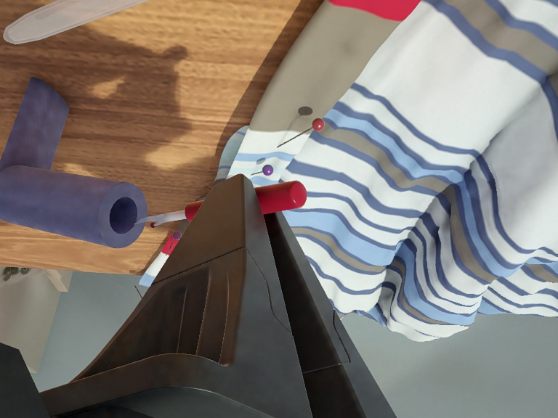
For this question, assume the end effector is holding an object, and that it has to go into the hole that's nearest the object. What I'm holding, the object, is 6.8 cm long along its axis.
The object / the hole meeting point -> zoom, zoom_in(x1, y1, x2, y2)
zoom_in(80, 160, 210, 290)
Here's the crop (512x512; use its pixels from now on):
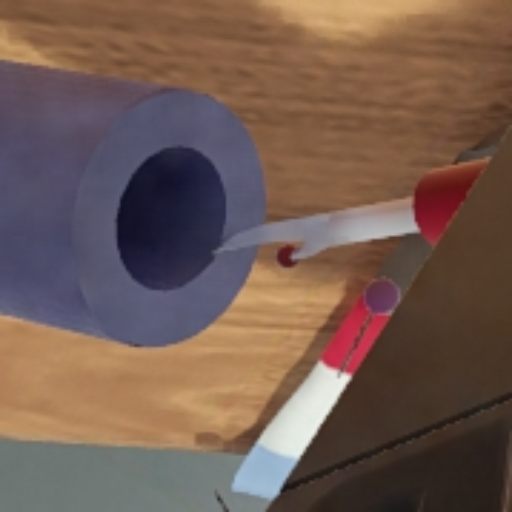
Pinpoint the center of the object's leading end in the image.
[210, 249]
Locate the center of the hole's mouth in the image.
[173, 219]
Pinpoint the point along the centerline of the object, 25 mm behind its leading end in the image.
[410, 213]
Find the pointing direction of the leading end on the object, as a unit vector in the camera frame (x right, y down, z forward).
[-0.75, 0.12, 0.65]
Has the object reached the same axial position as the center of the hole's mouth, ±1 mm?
yes
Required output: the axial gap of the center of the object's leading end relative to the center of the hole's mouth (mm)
0.7 mm
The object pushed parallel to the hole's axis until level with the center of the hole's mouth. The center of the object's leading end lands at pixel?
[204, 248]
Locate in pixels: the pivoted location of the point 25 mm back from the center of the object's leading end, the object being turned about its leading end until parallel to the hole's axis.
[452, 299]
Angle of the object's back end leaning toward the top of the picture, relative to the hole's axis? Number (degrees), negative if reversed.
13.0
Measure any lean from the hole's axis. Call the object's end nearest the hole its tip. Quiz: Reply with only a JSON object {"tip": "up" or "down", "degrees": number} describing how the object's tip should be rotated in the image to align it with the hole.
{"tip": "up", "degrees": 13.0}
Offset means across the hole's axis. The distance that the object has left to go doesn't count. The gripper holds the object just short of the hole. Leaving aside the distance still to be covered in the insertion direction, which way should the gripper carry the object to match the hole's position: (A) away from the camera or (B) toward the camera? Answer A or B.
B
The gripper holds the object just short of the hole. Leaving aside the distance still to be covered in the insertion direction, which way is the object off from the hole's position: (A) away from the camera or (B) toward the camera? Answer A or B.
A
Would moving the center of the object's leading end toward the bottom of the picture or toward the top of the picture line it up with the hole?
up
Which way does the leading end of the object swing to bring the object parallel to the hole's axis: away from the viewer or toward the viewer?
toward
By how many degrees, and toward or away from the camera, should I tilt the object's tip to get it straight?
12.7 degrees, toward the camera.
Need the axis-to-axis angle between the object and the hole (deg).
18.1°
